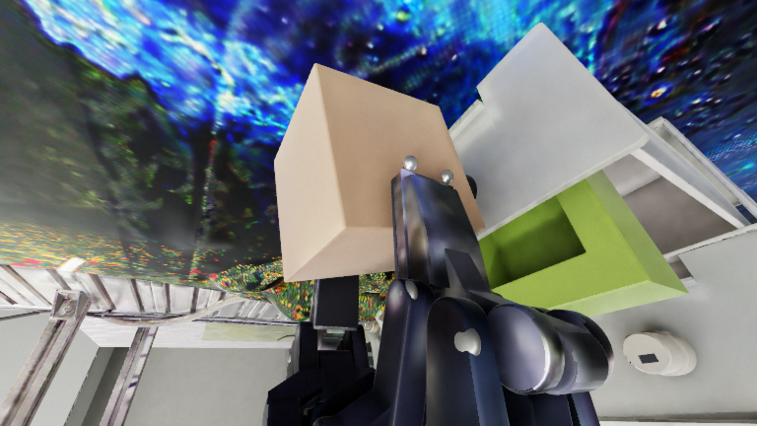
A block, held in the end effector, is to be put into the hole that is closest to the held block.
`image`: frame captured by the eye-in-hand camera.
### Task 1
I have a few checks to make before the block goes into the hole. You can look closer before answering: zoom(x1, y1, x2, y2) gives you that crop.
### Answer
zoom(260, 6, 680, 426)
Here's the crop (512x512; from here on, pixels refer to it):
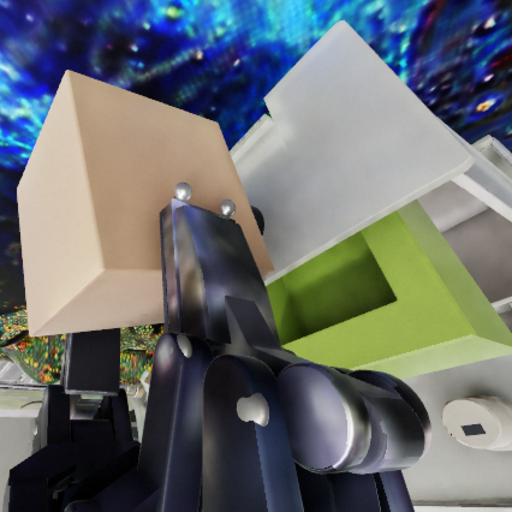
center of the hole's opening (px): (303, 268)
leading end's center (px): (190, 230)
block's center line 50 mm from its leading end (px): (72, 219)
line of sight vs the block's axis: 48.4°
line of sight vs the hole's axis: 37.2°
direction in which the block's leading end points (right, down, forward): [0.83, 0.03, 0.56]
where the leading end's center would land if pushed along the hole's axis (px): (303, 268)
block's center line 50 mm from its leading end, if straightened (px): (72, 189)
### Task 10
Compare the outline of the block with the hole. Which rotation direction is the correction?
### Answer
Counterclockwise
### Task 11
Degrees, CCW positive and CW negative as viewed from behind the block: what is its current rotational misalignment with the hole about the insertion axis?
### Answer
-5.5°
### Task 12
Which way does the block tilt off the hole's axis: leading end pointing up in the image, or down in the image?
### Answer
up
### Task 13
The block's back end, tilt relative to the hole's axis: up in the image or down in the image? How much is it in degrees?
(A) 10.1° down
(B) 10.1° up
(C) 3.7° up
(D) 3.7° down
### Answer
A
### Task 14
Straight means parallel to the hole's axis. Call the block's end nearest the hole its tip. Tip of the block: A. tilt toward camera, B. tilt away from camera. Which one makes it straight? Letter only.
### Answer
A
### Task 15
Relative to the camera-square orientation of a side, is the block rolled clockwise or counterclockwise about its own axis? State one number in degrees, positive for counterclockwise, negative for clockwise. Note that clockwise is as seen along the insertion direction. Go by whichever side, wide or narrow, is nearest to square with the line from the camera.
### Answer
31.8
